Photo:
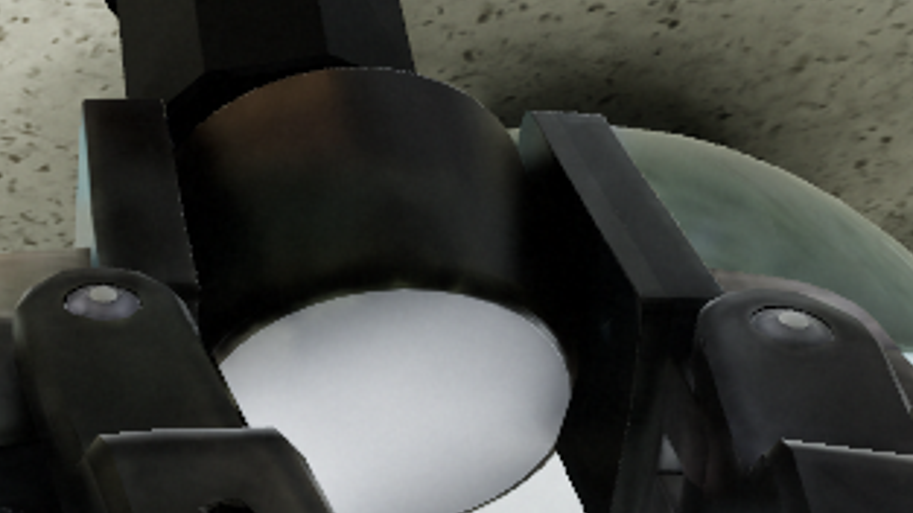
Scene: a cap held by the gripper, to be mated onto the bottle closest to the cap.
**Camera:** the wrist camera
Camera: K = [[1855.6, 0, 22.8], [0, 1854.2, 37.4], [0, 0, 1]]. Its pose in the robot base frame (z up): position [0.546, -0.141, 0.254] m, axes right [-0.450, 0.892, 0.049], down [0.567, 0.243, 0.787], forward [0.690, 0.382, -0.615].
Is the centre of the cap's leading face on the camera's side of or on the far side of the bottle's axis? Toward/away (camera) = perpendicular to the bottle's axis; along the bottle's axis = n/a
Far side
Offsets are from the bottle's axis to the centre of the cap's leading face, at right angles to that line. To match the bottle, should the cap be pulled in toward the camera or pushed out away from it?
Pulled in
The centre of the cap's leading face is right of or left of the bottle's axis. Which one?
Right
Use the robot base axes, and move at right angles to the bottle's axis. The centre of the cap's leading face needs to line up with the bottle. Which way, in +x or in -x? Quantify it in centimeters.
+x, 0.11 cm
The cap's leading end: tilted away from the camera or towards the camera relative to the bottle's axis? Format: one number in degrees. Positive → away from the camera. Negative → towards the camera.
13
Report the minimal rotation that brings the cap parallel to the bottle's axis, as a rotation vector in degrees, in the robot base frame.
[-8, 10, 0]
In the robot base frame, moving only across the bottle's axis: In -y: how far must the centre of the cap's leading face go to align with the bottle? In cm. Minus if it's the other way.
0.49
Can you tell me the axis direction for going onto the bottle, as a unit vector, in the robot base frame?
[0.00, 0.00, -1.00]
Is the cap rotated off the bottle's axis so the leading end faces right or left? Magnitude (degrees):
0°
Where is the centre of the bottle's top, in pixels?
(278, 147)
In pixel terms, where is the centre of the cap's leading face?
(337, 204)
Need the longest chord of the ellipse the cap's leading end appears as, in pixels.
373 px
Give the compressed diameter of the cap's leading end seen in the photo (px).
260 px
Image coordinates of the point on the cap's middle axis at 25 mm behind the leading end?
(377, 421)
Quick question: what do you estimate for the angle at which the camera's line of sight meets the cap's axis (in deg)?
45°
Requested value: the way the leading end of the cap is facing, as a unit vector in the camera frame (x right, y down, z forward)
[0.00, -0.64, 0.77]
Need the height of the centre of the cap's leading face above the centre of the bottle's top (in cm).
0.58 cm
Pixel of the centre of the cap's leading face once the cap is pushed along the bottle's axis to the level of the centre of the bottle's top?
(328, 152)
